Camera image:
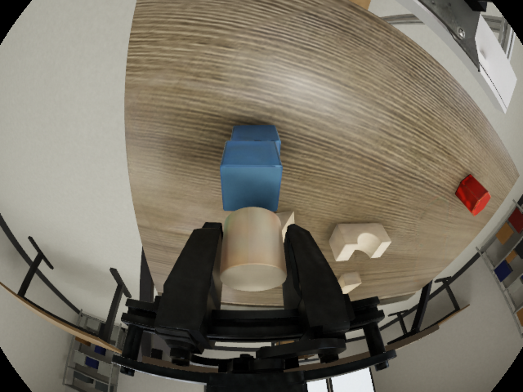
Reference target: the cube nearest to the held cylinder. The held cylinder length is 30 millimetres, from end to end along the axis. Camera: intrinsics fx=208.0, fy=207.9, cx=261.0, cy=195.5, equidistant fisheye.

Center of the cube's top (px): (250, 190)
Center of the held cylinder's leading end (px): (252, 225)
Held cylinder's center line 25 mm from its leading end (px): (253, 270)
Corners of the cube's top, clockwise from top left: (219, 165), (283, 166), (277, 212), (222, 212)
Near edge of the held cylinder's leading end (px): (252, 206)
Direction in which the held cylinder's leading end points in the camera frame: [-0.04, -0.69, 0.73]
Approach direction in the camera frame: [-0.05, -0.62, 0.78]
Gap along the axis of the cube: 9.0 mm
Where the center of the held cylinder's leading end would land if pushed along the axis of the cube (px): (252, 213)
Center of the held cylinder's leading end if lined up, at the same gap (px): (251, 202)

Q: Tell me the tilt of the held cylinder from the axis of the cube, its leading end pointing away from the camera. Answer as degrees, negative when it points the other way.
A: -5

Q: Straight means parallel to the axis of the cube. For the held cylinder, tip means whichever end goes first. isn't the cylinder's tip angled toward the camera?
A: yes

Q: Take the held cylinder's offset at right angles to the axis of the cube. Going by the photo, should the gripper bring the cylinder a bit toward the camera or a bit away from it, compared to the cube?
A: A bit toward the camera, 15.5 mm.

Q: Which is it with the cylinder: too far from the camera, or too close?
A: Too far from the camera, 15.5 mm.
